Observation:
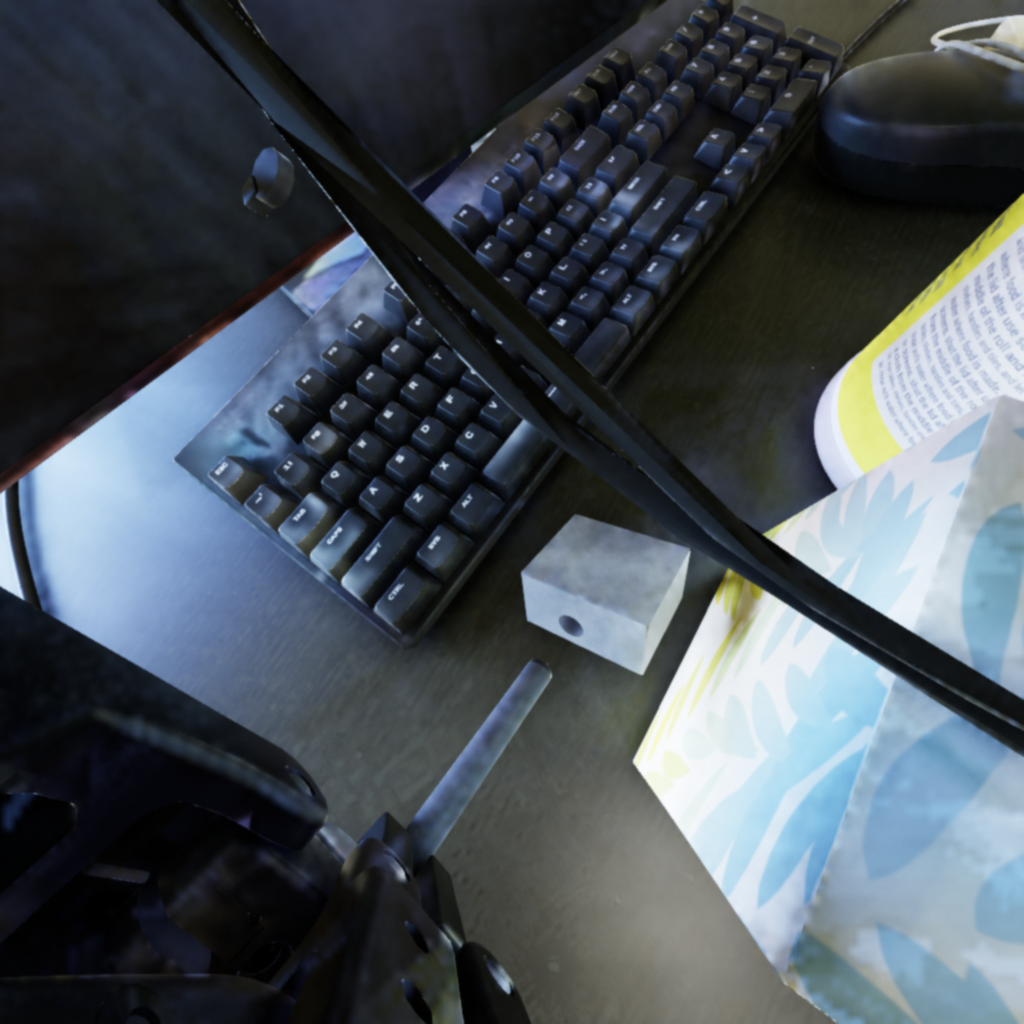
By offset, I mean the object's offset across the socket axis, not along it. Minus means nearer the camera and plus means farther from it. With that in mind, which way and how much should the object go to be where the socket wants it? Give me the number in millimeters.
+5.1 mm

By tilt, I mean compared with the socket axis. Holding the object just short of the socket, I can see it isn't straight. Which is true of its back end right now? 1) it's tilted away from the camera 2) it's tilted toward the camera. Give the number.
2

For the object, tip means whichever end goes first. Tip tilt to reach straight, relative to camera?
4° toward the camera.
